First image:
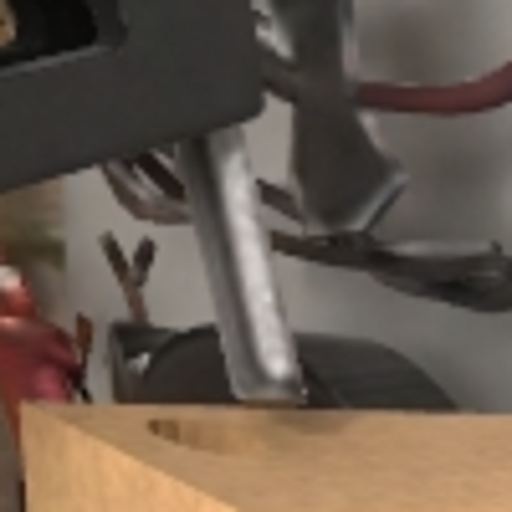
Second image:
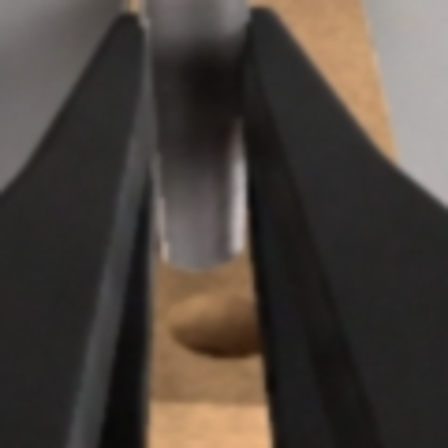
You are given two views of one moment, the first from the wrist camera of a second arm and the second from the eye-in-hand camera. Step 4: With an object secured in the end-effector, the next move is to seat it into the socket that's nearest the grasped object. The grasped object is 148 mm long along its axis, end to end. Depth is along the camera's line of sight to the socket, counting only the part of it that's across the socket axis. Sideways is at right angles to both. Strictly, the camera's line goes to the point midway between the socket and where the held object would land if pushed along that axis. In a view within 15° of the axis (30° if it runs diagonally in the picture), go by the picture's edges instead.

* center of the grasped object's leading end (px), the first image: (272,408)
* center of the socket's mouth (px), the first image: (206,436)
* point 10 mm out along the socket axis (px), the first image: (202,349)
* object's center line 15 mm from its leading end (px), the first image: (241,274)
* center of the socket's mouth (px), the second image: (223,326)
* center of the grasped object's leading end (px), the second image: (200,258)
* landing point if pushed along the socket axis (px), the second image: (196,268)
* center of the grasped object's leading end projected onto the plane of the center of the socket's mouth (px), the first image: (273,430)
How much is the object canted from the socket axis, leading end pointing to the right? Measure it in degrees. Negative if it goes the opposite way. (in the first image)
10
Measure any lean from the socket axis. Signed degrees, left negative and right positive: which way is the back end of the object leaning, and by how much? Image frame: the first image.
-10°
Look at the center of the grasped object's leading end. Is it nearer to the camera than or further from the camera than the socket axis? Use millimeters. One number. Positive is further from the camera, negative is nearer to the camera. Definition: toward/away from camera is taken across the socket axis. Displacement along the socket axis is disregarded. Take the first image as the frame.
7.1
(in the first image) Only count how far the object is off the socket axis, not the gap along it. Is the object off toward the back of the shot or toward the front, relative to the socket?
Toward the back
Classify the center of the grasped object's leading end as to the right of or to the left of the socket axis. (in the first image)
right
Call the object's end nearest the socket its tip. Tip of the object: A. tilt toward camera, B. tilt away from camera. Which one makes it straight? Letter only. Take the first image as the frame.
B
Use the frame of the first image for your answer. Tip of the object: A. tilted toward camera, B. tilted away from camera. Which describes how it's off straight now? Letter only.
A
